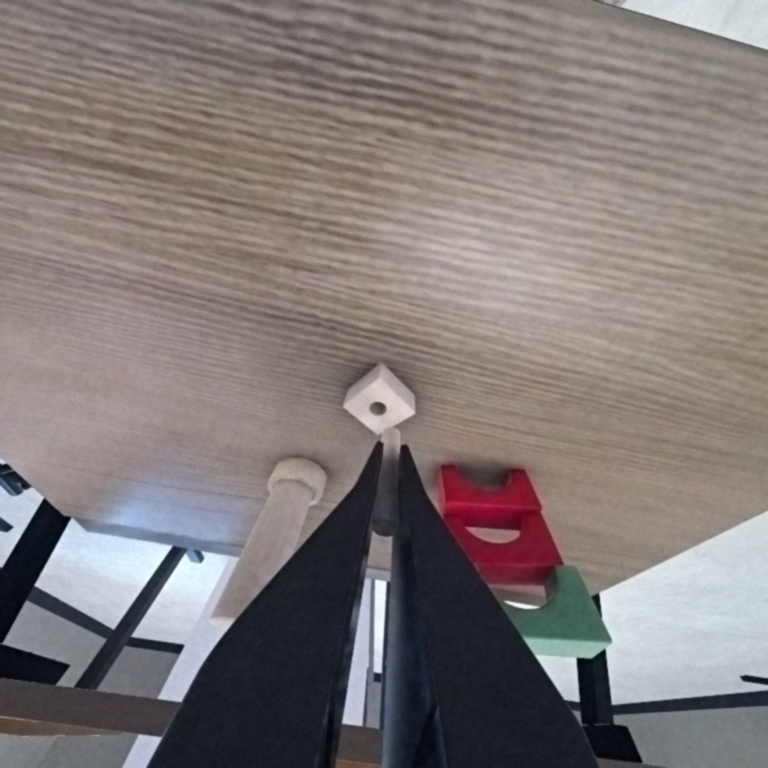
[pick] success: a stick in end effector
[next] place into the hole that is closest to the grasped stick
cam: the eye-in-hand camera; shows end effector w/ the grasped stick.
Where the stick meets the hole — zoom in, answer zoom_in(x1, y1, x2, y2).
zoom_in(330, 380, 480, 530)
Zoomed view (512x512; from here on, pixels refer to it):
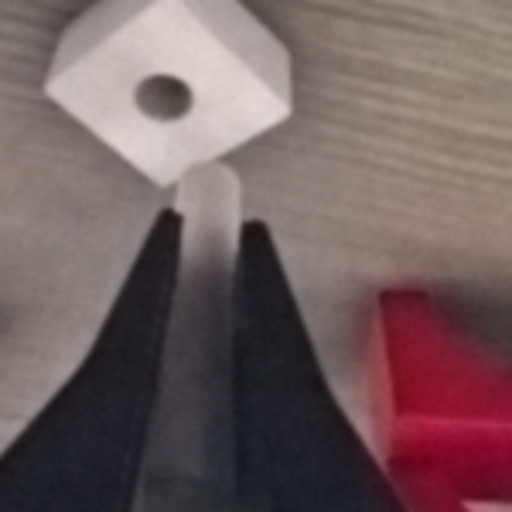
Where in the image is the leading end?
x=209, y=184
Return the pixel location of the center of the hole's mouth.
x=163, y=100
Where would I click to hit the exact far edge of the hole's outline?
x=161, y=122
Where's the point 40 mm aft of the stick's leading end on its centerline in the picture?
x=193, y=426
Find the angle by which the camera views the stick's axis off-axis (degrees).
38°
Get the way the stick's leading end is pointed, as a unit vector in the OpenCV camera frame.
[0.07, -0.45, 0.89]
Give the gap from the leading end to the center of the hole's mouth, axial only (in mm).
16.1 mm
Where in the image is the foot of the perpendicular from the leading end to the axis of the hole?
x=152, y=172
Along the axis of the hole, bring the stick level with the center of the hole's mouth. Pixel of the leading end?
x=214, y=111
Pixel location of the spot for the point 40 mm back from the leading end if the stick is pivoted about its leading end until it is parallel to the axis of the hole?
x=190, y=457
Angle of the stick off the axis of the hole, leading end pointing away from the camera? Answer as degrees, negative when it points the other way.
+8
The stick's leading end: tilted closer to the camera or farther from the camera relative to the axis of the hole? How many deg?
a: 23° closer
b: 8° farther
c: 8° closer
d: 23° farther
b
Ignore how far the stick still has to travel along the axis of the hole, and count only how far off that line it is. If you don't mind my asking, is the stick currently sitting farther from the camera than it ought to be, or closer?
farther
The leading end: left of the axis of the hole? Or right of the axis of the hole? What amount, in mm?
right, 8.4 mm
